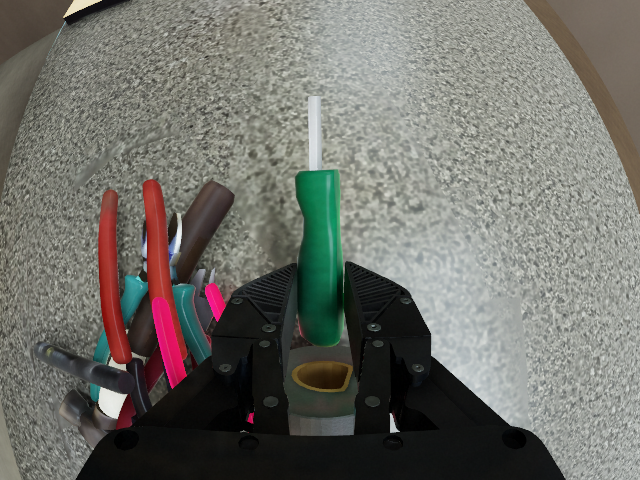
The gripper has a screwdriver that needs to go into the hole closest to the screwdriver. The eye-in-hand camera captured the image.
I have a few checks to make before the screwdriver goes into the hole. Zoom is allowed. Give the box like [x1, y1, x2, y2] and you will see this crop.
[190, 180, 480, 470]
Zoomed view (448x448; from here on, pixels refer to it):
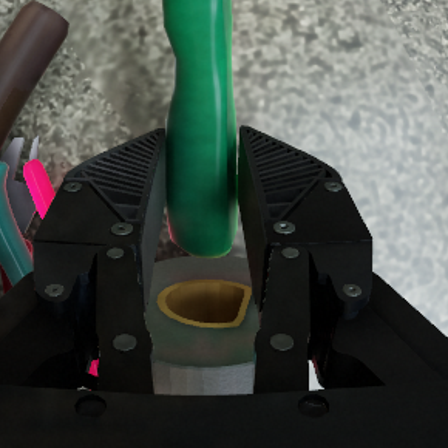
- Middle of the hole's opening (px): x=208, y=301
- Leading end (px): x=206, y=250
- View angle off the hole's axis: 57°
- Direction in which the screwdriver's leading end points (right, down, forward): [0.03, 0.97, 0.24]
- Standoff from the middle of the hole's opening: 11.7 mm
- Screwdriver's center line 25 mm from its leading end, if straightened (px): x=206, y=187
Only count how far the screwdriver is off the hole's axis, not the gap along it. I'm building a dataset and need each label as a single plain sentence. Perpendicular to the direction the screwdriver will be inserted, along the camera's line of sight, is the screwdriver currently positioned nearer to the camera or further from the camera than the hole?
It is positioned further from the camera.
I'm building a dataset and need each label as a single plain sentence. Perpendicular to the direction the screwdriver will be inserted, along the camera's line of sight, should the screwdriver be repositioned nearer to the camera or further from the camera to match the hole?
It should be repositioned nearer to the camera.
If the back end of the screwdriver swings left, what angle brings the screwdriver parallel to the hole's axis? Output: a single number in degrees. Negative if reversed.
-1
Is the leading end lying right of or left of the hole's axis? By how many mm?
0.2 mm left
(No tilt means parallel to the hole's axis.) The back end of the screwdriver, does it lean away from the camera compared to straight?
No
